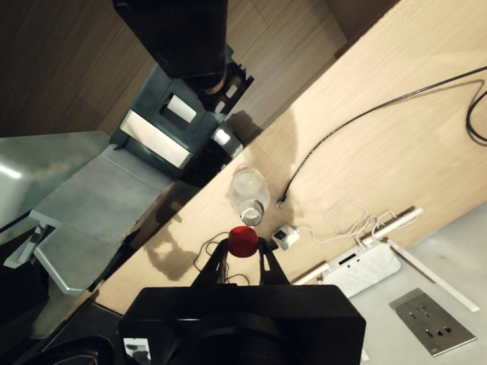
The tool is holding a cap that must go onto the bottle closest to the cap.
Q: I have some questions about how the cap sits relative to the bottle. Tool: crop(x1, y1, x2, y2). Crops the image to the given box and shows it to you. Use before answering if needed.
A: crop(200, 190, 300, 290)
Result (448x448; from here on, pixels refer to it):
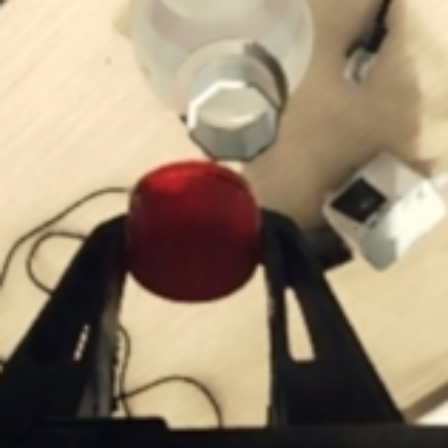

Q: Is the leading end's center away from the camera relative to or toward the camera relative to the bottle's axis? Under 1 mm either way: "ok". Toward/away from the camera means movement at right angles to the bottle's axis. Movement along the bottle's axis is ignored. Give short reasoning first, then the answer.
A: Leading end at (192, 204), bottle at (234, 123)
Gap along the axis ≈ 18.9 mm
Pushed straight on, it lands at (191, 158)
Its miss has a component of 31.1 px away from the camera
Scale that way ≈ 3.29 px/mm
Offset = 31.1 / 3.29 = 9.5 mm
Answer: away

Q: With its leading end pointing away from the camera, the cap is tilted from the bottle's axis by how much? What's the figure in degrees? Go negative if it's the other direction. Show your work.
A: If it were straight, the cap would be seen about 38° from end-on
It's seen about 51° from end-on
Its tail end leans 51 - 38 = 13° away from the camera, so its leading end points toward the camera
Answer: -13

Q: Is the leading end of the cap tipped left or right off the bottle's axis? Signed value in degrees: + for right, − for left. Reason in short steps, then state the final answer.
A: Leading end at (192, 204)
10 mm back along its center line: (192, 241)
If it were straight, that would be at (193, 233)
The difference has a component of 1.3 px left
At about 4.44 px/mm, that's 1.3 / 4.44 = 0.3 mm
Its tail end leans asin(0.3 / 10) = 2° that way, so its leading end points right
Answer: 2

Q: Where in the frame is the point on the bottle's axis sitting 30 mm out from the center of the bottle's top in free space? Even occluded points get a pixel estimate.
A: (244, 197)

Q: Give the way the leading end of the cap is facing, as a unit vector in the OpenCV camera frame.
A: [-0.01, -0.52, 0.85]

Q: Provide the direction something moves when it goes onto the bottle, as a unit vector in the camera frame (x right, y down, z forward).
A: [-0.02, -0.31, 0.95]

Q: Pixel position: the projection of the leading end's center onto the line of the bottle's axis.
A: (240, 167)

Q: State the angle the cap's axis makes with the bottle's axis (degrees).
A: 13°
